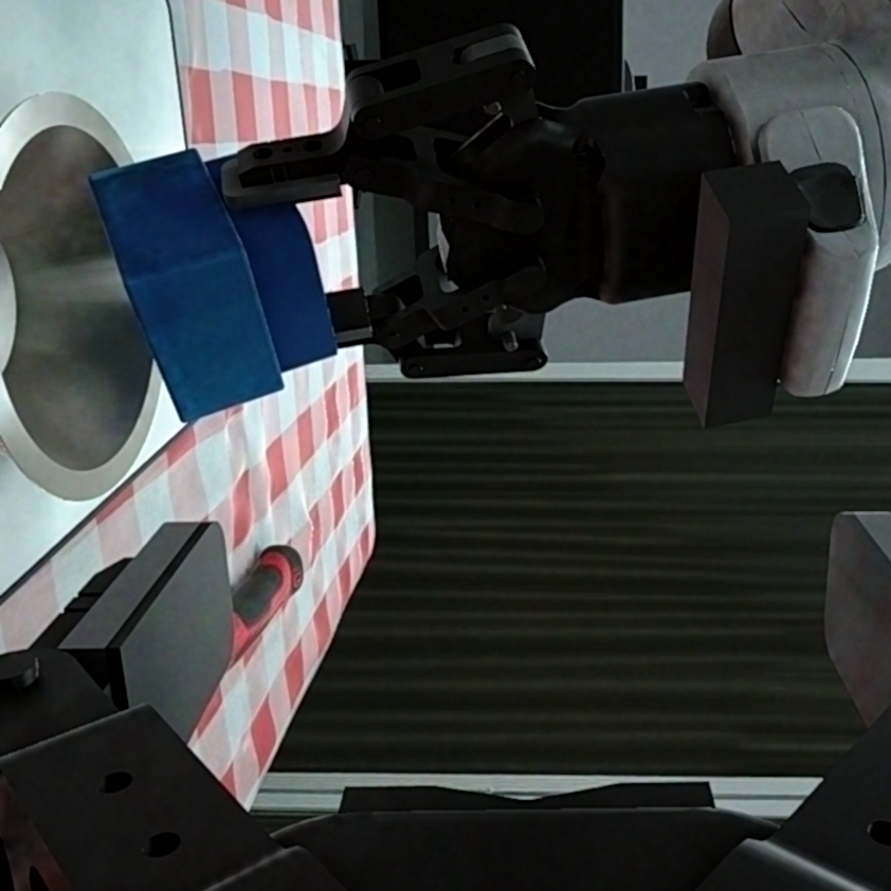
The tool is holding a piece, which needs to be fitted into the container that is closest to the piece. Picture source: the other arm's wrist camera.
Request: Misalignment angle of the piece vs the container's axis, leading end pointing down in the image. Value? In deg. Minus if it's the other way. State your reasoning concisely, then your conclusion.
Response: Leading end at [134, 301]
50 mm back along its center line: [277, 258]
If it were straight, that would be at [280, 301]
The difference has a component of 44.0 px up in the image
At about 2.93 px/mm, that's 44.0 / 2.93 = 15.0 mm
Its tail end leans asin(15.0 / 50) = 17° that way, so its leading end points down in the image
So: 17

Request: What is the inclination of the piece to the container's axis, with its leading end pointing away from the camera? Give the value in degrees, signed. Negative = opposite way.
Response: -22
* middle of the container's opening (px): [85, 301]
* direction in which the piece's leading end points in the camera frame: [-0.90, 0.34, -0.28]
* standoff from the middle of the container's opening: 17.2 mm
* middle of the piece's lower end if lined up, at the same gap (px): [135, 301]
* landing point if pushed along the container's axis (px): [84, 302]
